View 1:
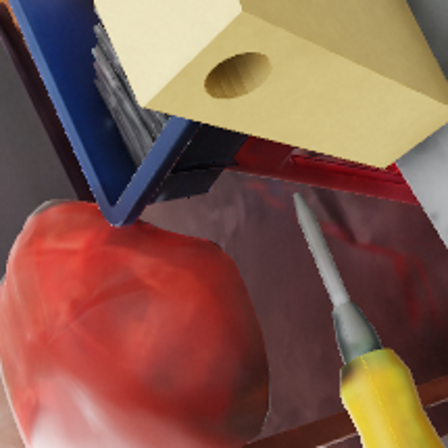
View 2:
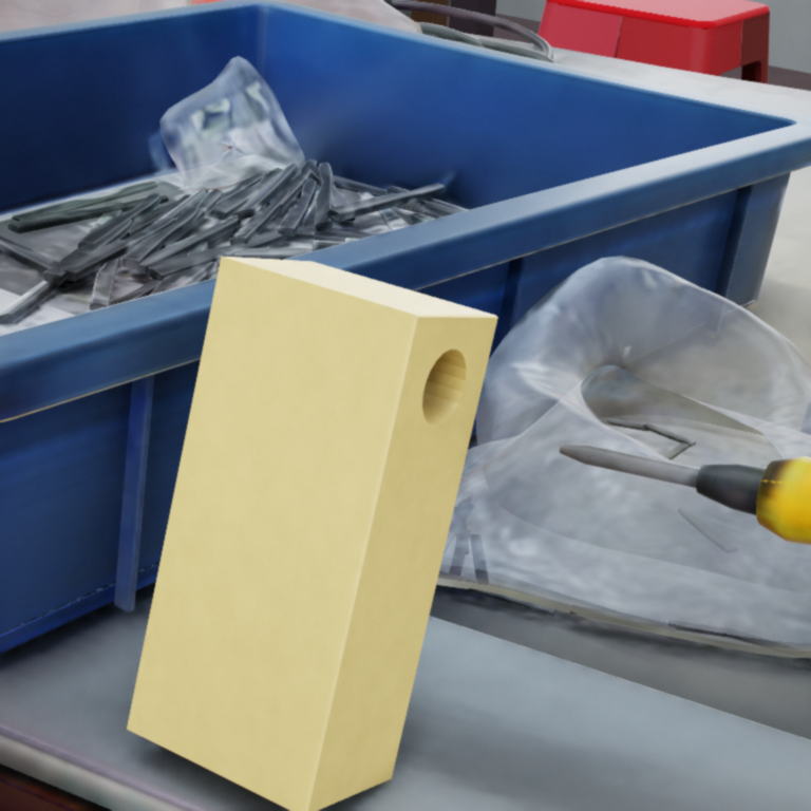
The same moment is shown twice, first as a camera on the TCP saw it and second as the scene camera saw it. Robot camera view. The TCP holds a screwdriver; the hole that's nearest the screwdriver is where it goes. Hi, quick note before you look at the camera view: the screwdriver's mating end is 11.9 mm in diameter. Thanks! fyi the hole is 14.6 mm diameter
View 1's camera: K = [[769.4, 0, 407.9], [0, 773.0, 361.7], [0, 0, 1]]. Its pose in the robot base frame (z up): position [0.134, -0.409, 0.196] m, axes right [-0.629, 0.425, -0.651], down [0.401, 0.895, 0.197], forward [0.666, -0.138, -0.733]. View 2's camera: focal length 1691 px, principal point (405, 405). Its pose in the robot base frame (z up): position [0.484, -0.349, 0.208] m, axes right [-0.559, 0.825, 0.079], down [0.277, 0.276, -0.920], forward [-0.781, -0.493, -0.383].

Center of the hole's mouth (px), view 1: (238, 76)
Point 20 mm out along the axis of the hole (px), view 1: (278, 161)
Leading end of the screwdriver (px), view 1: (297, 194)
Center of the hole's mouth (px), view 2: (444, 387)
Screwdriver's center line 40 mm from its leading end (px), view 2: (780, 495)
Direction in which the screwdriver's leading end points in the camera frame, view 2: [-0.85, -0.18, 0.50]

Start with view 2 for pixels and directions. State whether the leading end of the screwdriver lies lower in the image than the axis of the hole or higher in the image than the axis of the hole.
Lower

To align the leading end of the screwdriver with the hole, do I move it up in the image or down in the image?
Up

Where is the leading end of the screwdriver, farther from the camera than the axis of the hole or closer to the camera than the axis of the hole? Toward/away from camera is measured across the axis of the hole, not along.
Closer

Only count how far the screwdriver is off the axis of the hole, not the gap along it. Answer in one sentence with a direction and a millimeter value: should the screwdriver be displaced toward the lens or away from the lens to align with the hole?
It should be displaced 1 mm away from the lens.
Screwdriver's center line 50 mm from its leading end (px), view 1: (389, 418)
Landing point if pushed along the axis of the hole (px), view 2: (436, 407)
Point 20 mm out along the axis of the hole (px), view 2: (538, 418)
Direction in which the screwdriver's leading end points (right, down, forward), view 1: [-0.38, -0.89, 0.23]
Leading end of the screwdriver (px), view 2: (561, 449)

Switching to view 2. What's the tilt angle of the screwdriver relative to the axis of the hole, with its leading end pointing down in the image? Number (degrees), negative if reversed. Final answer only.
6

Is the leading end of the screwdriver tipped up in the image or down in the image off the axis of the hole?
Down
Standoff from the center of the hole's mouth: 26 mm
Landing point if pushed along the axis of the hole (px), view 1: (245, 85)
